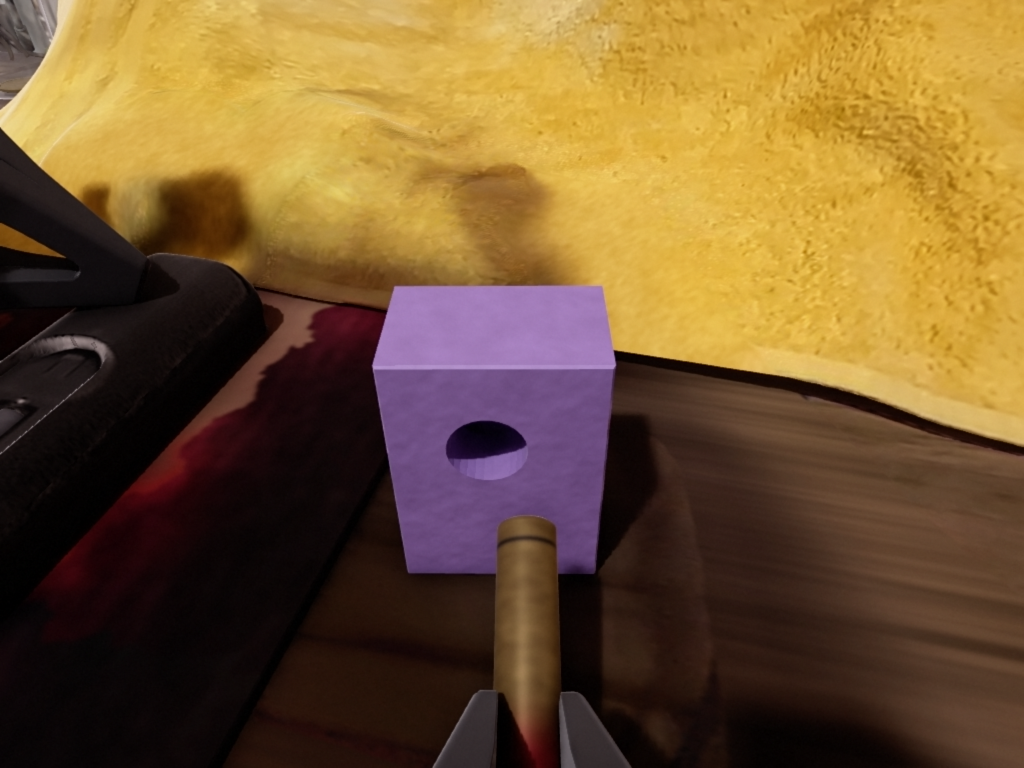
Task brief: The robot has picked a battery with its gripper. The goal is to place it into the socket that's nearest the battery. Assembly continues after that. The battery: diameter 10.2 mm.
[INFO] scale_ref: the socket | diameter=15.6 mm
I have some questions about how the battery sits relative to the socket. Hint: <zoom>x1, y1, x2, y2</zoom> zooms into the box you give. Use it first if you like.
<zoom>240, 298, 710, 768</zoom>
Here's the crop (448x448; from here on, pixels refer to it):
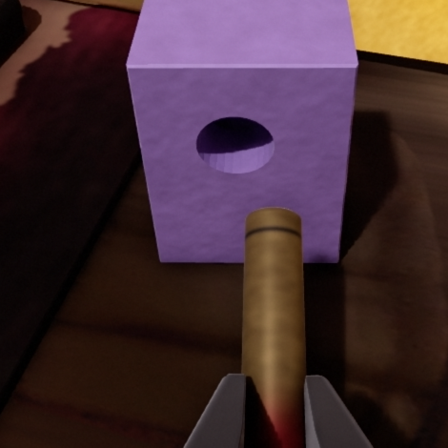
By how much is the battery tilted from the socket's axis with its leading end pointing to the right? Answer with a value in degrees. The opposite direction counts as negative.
-1
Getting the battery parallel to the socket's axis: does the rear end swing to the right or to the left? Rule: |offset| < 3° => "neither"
neither
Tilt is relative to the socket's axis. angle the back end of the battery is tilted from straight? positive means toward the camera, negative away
-15°
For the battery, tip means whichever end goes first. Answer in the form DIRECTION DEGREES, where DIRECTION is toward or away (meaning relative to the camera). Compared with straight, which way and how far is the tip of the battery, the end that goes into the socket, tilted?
toward 15
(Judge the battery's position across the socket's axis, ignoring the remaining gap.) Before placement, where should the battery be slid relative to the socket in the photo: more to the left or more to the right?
It should be slid more to the left.
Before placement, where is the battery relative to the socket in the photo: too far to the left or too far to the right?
It's too far to the right.
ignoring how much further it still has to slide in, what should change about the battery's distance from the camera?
make it closer
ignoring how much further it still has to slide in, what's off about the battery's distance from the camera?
it's too far
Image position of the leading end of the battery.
[273, 212]
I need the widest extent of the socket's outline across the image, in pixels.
78
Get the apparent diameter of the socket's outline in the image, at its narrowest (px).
56
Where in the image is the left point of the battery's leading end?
[245, 211]
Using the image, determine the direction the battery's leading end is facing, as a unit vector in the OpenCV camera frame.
[0.01, -0.81, 0.59]
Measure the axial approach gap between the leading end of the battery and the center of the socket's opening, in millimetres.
15.4
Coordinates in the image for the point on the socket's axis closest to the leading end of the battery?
[231, 205]
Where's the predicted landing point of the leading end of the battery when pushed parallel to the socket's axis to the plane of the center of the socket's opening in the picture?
[273, 152]
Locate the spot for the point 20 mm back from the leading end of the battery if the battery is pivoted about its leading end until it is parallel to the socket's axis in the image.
[273, 309]
